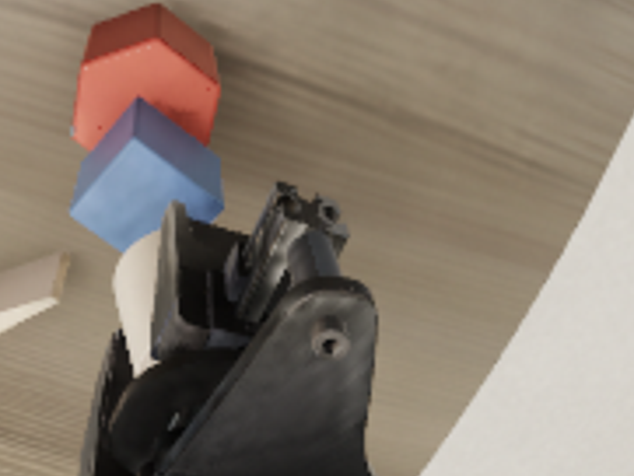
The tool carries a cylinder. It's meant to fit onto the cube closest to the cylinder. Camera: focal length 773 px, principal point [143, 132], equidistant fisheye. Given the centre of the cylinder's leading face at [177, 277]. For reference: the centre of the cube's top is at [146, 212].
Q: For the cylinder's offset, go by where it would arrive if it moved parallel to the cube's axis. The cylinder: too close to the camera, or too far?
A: Too far
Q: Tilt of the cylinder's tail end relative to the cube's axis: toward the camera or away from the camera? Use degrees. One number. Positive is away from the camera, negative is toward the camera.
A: +5
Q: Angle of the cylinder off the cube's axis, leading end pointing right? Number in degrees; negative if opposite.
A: -13
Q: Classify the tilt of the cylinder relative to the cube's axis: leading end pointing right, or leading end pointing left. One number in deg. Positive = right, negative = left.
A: -13
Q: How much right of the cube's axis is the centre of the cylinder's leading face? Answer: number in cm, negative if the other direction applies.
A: +0.8
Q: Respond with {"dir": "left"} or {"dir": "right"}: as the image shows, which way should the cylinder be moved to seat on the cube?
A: {"dir": "left"}
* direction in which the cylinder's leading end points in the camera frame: [-0.19, -0.48, 0.86]
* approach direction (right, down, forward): [0.03, -0.41, 0.91]
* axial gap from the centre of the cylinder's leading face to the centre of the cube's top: 2.4 cm
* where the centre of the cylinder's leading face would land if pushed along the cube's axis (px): [177, 222]
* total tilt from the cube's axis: 14°
